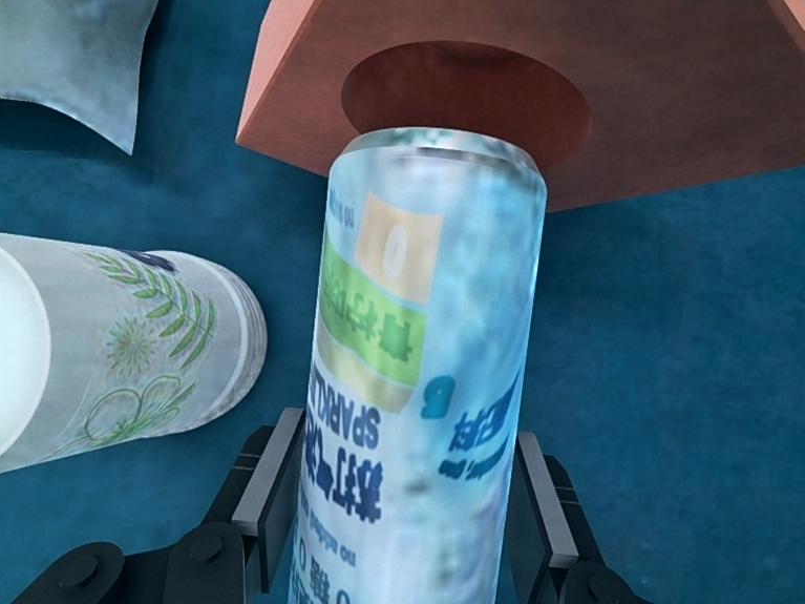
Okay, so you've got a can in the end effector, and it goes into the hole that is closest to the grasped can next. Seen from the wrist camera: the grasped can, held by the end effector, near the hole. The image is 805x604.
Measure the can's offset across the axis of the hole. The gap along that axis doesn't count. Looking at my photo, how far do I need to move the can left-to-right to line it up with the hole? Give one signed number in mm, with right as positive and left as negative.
+3.7 mm
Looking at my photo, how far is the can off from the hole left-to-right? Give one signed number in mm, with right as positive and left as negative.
-3.7 mm
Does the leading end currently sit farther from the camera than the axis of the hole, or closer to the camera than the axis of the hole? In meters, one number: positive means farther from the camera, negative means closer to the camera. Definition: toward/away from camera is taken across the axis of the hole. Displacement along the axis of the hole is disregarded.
0.0079
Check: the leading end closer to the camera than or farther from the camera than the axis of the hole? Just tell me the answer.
farther
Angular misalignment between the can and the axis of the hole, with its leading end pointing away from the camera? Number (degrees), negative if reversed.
-8
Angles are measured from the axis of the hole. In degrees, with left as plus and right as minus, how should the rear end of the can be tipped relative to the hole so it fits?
+4°
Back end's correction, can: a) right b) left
b
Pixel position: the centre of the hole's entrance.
[460, 127]
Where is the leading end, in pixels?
[439, 160]
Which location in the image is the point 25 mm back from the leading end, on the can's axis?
[428, 257]
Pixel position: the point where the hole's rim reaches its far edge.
[450, 173]
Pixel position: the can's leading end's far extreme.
[435, 182]
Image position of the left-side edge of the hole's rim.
[342, 107]
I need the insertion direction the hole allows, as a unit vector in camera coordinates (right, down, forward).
[0.18, -0.98, 0.07]
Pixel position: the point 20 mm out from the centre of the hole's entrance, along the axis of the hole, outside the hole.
[445, 207]
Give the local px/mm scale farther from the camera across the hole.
2.1
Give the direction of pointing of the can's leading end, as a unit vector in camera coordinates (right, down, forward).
[0.11, -0.99, -0.06]
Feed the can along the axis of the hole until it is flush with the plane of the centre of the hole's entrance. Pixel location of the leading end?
[443, 140]
